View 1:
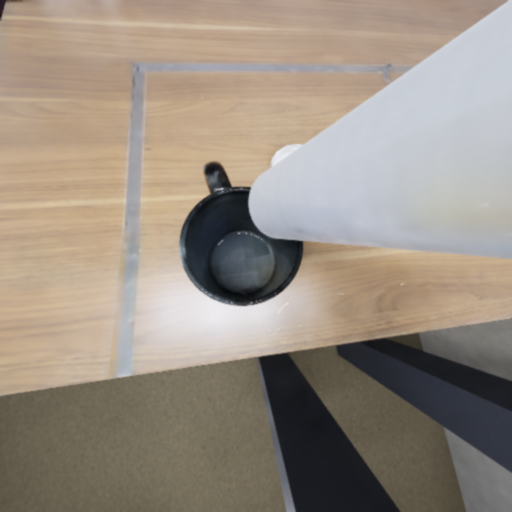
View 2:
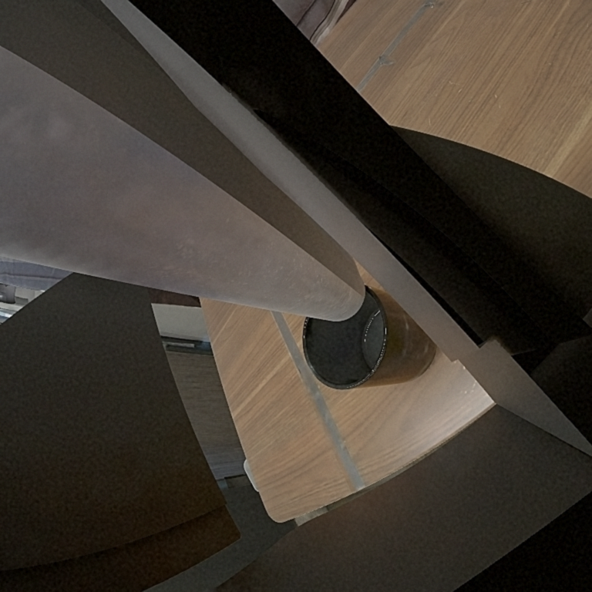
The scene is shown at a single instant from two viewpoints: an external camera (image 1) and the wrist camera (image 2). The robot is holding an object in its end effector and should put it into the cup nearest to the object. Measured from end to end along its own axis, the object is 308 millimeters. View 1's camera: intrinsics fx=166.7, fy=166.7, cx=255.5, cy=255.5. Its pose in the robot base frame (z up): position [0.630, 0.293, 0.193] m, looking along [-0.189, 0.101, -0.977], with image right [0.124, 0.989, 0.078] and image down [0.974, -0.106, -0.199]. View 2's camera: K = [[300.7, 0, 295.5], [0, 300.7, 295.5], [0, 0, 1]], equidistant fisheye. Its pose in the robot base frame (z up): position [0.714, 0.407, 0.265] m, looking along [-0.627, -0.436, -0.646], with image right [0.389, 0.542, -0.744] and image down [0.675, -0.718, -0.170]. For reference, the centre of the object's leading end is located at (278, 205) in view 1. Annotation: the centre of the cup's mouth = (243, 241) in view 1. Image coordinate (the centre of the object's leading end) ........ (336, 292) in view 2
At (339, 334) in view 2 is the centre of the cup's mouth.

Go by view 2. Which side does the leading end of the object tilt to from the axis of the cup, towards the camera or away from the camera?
away
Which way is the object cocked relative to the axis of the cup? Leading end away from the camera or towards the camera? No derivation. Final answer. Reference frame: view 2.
away
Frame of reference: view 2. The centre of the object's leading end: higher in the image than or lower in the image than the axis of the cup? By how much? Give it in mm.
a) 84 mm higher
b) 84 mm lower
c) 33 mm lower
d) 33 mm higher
d
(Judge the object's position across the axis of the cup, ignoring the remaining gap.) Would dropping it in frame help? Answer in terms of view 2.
Yes
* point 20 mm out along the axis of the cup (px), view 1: (243, 232)
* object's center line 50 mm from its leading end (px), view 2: (318, 281)
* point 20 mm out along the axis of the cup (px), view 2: (322, 332)
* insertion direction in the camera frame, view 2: [0.74, 0.17, 0.65]
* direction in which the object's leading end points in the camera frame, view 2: [0.36, 0.13, 0.92]
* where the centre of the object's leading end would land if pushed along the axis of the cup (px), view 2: (348, 295)
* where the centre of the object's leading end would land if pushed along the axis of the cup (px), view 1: (274, 214)
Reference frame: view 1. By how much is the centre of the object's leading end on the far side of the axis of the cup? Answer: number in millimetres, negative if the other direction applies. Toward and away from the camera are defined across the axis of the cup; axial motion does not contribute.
27
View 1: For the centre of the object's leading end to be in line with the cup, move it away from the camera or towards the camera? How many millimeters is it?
towards, 27 mm
